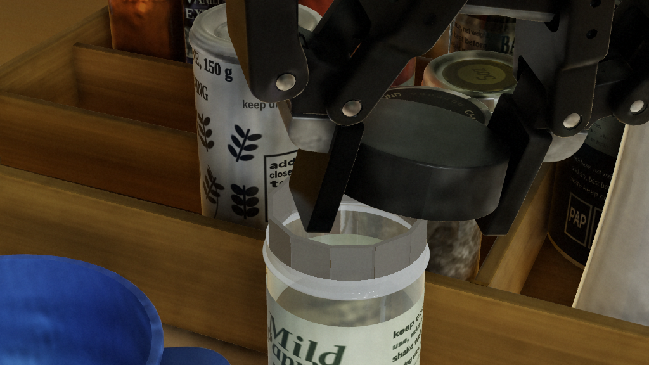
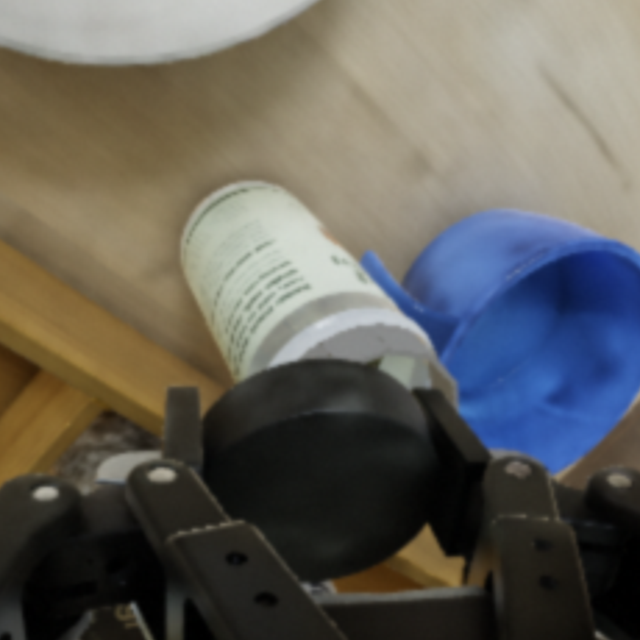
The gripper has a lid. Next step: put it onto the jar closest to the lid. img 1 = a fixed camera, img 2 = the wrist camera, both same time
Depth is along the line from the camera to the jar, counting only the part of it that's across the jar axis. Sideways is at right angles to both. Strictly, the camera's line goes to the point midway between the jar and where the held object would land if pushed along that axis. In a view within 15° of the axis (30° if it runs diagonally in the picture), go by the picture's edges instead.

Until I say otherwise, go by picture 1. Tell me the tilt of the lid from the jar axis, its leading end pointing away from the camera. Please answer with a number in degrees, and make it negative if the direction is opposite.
-8

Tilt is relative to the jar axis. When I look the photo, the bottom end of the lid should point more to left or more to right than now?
right

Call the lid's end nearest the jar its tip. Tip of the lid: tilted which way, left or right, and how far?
9° to the left

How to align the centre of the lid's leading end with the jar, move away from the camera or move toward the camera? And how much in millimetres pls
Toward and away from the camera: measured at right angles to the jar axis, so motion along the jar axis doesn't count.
toward, 4.9 mm

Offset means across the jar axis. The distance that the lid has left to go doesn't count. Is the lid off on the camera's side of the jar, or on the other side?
the other side

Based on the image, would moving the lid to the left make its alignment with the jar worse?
No

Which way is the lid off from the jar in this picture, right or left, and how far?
Right, 17.1 mm

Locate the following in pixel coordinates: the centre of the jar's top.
(346, 204)

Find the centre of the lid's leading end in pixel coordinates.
(409, 180)

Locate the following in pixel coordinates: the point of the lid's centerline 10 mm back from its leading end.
(416, 148)

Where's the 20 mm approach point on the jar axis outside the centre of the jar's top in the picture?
(348, 140)

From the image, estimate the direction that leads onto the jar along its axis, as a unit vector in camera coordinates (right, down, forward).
[-0.01, 0.86, 0.50]

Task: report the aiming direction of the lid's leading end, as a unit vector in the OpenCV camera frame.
[-0.17, 0.91, 0.38]

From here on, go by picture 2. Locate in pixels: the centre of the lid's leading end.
(309, 454)

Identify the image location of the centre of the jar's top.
(373, 434)

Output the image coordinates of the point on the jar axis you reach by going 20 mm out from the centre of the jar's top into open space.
(410, 492)

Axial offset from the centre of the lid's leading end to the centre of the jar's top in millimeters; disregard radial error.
5.4 mm

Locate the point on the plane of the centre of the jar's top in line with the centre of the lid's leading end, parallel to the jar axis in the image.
(301, 439)

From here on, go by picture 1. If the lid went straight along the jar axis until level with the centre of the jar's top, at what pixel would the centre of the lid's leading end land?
(408, 197)

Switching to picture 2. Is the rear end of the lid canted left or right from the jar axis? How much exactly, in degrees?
left, 12°

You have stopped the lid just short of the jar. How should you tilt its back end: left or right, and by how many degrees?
Right, 12°
